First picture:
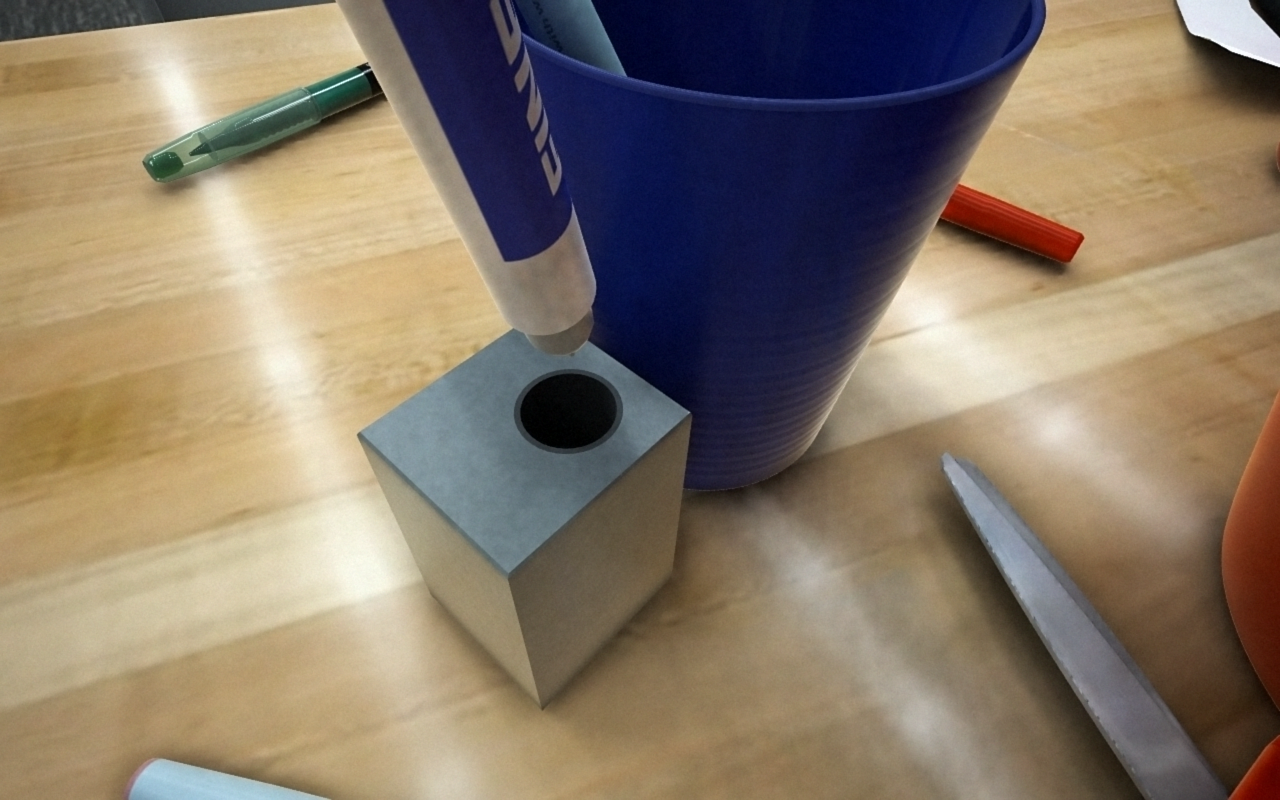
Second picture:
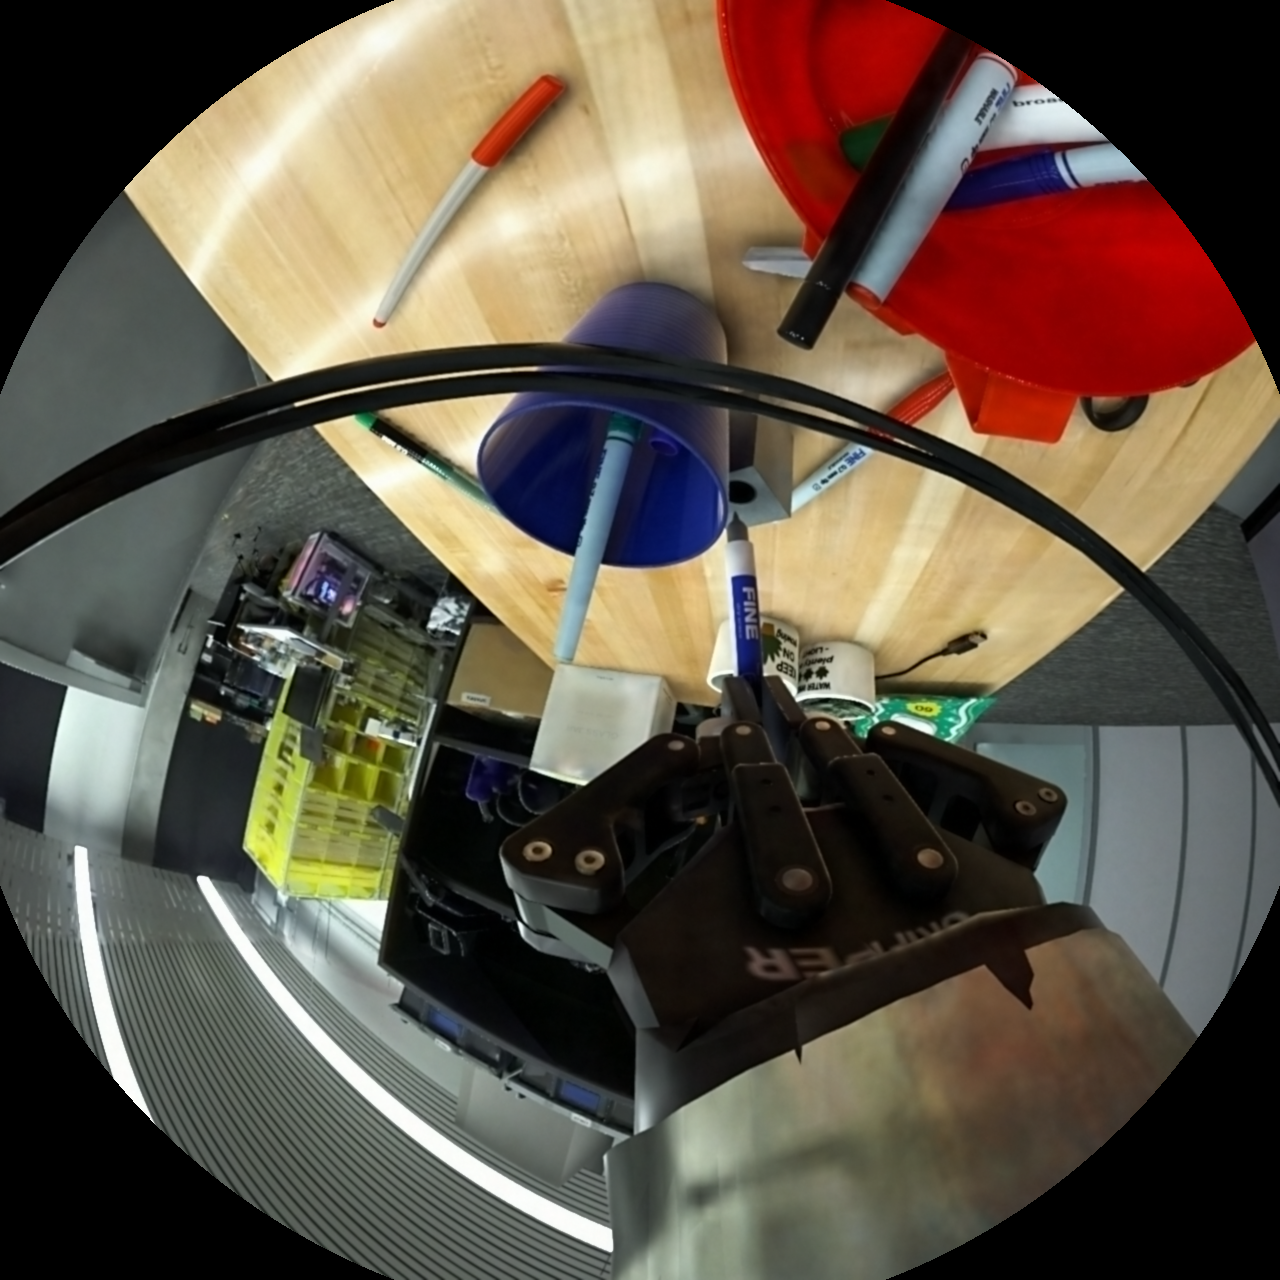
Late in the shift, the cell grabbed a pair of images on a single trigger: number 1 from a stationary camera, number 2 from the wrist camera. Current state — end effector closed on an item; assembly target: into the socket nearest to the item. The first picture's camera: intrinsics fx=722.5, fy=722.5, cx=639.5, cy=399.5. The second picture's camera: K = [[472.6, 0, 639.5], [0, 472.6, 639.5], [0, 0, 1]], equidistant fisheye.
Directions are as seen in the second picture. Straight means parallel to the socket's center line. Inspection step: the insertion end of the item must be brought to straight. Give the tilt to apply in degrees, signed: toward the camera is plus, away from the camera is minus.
-11°

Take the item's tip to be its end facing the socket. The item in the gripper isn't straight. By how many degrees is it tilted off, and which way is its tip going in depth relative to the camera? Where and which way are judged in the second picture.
11°, tip toward the camera

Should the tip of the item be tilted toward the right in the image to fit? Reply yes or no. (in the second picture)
yes

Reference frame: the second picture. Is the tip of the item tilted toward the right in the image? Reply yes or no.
no

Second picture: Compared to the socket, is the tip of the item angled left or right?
Left.

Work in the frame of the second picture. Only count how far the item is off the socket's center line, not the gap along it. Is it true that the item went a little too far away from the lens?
No

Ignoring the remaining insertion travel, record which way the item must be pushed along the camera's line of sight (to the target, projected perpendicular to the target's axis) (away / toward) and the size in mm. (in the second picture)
Away, 1.1 mm

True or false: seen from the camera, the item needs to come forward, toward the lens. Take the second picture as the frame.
False
